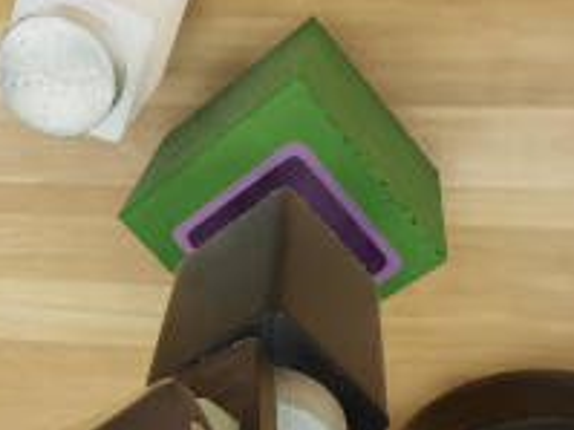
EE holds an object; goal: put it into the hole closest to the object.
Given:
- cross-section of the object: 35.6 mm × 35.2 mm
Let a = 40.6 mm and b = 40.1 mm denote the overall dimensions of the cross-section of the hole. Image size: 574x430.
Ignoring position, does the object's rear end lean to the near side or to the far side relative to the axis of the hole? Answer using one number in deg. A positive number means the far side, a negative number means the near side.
1

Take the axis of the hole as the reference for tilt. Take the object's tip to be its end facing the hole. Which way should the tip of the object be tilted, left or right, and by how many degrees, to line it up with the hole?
Right, 4 degrees

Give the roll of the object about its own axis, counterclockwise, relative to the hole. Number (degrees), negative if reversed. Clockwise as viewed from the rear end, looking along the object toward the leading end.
0

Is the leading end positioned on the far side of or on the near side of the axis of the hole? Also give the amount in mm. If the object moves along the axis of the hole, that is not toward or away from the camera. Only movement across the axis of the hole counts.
near side, 8.4 mm
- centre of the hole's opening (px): (286, 249)
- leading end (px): (277, 274)
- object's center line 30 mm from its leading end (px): (271, 349)
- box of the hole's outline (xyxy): [182, 151, 392, 336]
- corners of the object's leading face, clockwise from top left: (173, 263), (286, 179), (382, 285), (270, 358)
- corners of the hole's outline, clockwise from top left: (182, 236), (295, 151), (392, 264), (277, 336)
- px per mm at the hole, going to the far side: 3.3
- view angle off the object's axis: 32 degrees
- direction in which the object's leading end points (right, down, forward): [0.07, -0.54, 0.84]
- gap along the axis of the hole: 27.7 mm
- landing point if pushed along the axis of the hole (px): (289, 222)
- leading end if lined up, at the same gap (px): (274, 304)
